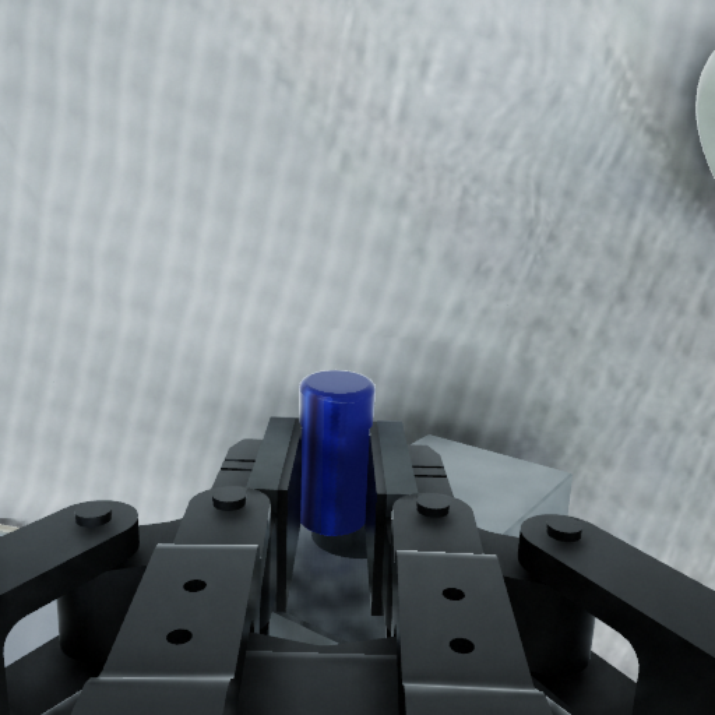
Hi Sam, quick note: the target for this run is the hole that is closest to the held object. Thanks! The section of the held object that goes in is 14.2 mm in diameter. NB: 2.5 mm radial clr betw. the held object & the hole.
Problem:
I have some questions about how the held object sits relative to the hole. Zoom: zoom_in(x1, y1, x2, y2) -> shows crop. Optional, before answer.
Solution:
zoom_in(150, 350, 440, 640)
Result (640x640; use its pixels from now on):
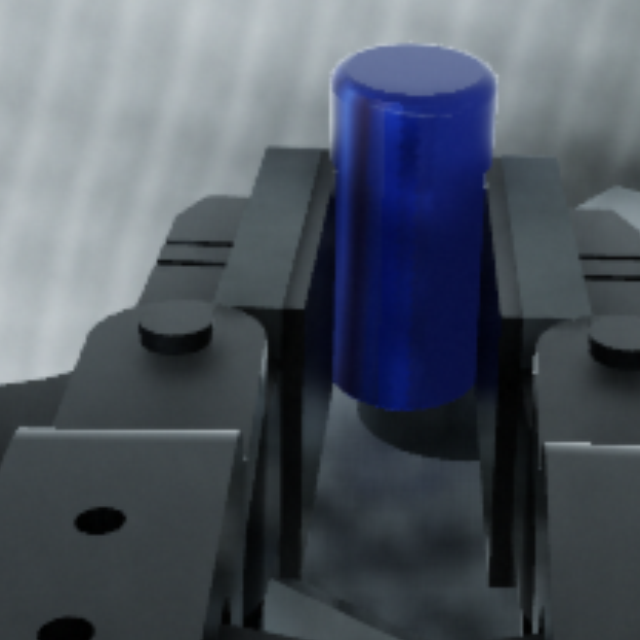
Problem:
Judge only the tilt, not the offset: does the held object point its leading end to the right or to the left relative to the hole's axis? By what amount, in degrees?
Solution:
0°
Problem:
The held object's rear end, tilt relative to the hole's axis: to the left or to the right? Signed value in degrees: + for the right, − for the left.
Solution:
0
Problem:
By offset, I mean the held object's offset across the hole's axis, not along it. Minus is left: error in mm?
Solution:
-5.3 mm
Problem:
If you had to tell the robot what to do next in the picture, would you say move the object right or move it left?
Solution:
I'd say move it right.
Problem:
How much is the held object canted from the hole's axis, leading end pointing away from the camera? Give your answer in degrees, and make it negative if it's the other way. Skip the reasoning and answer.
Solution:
4
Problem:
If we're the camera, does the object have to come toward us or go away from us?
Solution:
away from us
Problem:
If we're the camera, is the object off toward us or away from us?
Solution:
toward us
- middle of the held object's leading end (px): (403, 369)
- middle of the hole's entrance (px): (458, 408)
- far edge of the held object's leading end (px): (406, 330)
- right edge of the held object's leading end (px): (478, 372)
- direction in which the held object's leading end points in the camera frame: [-0.04, 0.94, 0.34]
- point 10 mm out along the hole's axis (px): (463, 311)
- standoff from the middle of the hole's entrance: 4.5 mm
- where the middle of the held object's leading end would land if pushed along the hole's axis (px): (402, 412)
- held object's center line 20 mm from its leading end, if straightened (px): (410, 167)
